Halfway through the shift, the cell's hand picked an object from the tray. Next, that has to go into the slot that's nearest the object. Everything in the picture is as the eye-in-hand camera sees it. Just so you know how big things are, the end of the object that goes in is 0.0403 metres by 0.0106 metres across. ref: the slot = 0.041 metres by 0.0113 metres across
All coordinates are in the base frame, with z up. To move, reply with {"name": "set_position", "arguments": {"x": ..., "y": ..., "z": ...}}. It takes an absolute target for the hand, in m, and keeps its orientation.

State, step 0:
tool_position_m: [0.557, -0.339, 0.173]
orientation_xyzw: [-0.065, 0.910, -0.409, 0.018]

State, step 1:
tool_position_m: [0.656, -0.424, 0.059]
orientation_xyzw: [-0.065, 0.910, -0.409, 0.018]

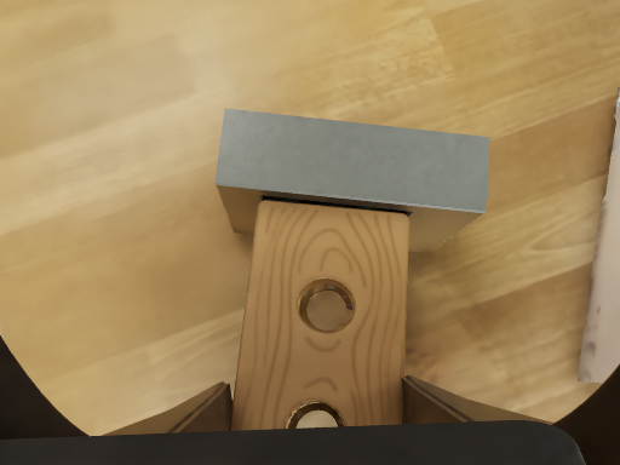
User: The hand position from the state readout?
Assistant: [0.656, -0.424, 0.059]
